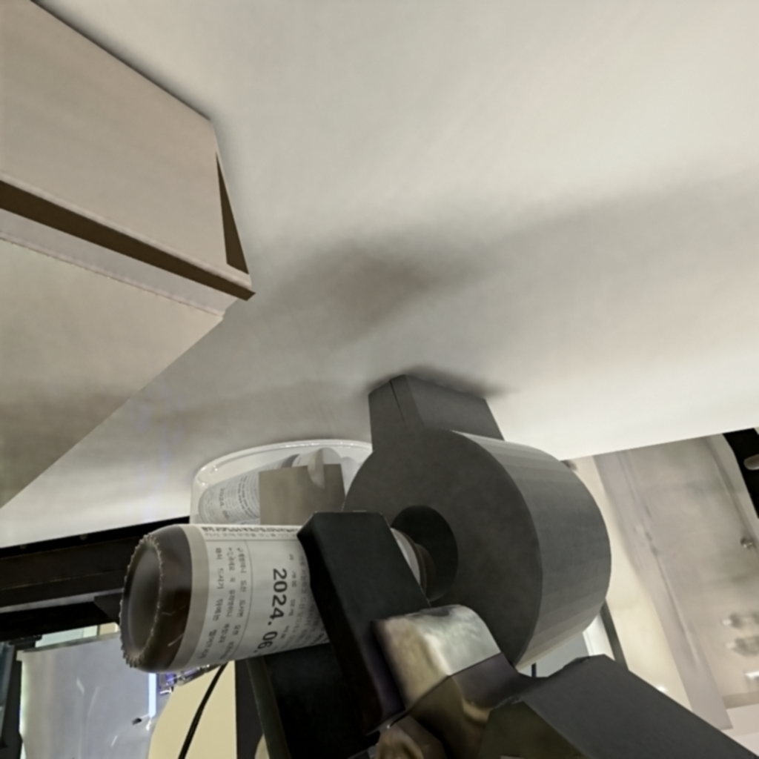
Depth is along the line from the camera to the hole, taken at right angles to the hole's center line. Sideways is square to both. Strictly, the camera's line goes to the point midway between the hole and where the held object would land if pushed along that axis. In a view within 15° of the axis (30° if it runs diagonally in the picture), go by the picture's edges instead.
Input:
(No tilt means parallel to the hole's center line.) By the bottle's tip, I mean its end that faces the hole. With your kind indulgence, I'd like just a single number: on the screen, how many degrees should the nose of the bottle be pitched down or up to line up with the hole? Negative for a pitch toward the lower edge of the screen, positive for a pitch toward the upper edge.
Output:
+4°

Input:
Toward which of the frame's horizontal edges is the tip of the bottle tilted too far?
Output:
Toward the bottom edge

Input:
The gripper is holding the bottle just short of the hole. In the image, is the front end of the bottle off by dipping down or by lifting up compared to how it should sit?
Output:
down

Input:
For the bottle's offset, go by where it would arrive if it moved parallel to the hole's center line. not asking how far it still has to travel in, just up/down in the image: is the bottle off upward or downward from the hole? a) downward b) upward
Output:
a

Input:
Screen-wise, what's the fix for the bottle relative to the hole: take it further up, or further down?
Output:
Take it further up on the screen.

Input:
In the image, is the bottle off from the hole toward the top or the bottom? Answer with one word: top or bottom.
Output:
bottom

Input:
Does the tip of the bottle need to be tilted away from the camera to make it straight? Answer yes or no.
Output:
yes

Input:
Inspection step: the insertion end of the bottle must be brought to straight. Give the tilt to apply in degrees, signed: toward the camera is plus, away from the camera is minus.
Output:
-3°
